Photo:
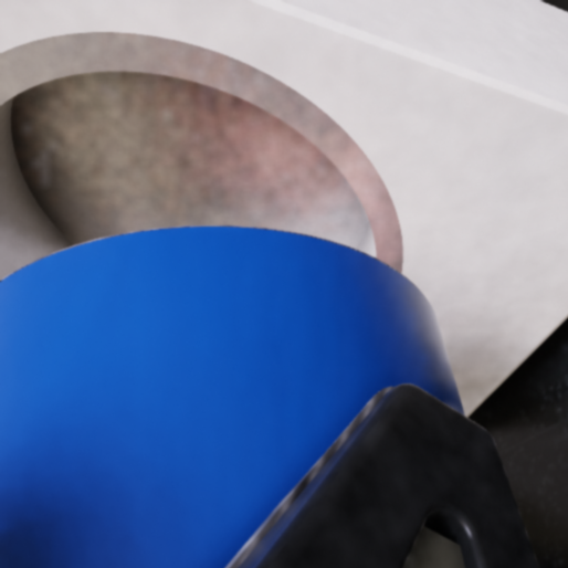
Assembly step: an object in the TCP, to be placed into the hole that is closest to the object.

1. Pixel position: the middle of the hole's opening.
(183, 266)
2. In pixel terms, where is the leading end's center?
(222, 379)
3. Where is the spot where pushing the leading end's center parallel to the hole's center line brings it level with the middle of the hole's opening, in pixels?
(241, 270)
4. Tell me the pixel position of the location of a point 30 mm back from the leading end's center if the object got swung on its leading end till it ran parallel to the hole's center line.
(195, 538)
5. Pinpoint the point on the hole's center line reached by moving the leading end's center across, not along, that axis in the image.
(154, 375)
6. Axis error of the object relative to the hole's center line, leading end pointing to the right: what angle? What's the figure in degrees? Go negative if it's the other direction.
-11
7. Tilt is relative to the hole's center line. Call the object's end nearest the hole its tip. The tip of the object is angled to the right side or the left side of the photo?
It is angled to the left side.
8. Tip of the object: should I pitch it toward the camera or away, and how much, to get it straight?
Away, 4°
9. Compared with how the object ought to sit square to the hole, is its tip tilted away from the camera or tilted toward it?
Toward it
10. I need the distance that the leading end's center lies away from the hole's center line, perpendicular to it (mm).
12.5 mm
